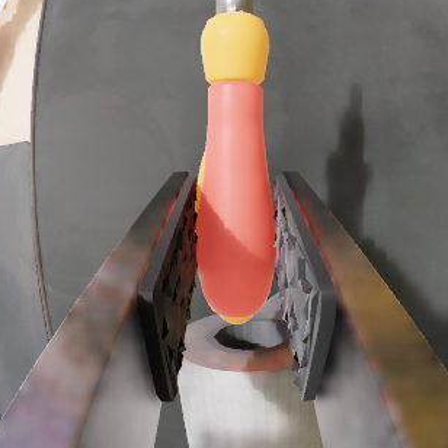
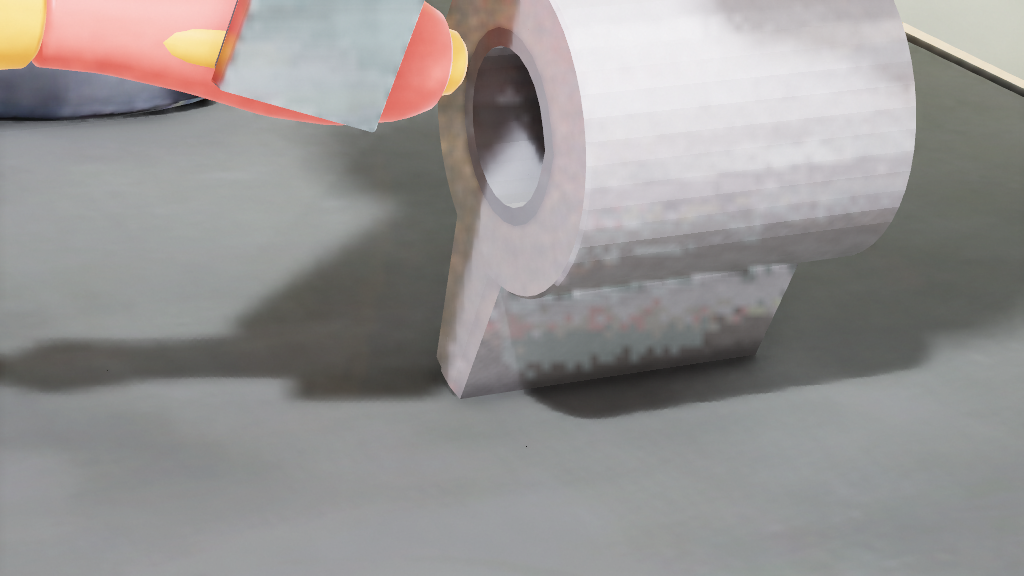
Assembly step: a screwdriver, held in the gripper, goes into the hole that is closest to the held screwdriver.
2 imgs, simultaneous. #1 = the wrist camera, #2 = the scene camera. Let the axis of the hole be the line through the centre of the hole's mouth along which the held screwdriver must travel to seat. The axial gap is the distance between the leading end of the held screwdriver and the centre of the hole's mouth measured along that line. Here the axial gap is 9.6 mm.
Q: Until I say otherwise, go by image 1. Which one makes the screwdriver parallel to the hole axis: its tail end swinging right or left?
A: left
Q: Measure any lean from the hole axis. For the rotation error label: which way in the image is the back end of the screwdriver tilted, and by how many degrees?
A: Right, 3°
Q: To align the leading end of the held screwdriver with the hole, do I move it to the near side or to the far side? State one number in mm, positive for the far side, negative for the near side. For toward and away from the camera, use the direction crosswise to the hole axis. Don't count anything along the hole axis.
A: 11.7
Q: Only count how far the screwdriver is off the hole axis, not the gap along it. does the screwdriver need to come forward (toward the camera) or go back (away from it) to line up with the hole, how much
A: back, 11.7 mm
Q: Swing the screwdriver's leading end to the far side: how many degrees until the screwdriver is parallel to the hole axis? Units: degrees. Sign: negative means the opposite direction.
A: -10
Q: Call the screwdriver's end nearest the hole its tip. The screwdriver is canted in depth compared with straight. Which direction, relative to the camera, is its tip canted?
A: Away from the camera
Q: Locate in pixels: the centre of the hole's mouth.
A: (251, 334)
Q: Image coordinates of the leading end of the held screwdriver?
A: (236, 320)
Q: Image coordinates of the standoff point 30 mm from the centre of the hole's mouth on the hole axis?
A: (245, 242)
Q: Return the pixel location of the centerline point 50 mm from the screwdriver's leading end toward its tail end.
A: (235, 136)
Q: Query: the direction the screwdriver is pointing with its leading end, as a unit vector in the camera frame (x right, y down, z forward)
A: [0.00, 0.97, 0.23]
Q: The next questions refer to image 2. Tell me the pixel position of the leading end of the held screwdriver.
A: (463, 64)
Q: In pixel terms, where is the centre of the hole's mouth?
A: (508, 127)
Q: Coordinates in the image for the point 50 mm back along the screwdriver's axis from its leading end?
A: (127, 27)
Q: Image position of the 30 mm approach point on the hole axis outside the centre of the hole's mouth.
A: (318, 148)
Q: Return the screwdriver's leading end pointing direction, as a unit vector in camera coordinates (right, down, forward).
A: [0.90, 0.07, 0.42]
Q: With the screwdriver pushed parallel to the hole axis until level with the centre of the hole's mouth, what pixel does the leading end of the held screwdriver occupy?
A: (523, 58)
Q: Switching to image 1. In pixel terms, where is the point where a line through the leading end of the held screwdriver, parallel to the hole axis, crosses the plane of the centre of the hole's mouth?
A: (238, 350)
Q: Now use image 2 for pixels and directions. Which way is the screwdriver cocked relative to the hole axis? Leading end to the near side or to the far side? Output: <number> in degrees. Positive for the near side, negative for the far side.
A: 0
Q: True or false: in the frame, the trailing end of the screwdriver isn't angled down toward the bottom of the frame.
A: True
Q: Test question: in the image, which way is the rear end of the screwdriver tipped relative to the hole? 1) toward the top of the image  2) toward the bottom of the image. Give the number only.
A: 1
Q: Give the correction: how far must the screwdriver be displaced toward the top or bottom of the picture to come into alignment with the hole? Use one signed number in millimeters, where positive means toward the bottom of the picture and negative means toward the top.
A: +9.8 mm
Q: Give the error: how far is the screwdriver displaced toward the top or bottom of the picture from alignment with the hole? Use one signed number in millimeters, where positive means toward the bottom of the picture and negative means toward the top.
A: -9.8 mm
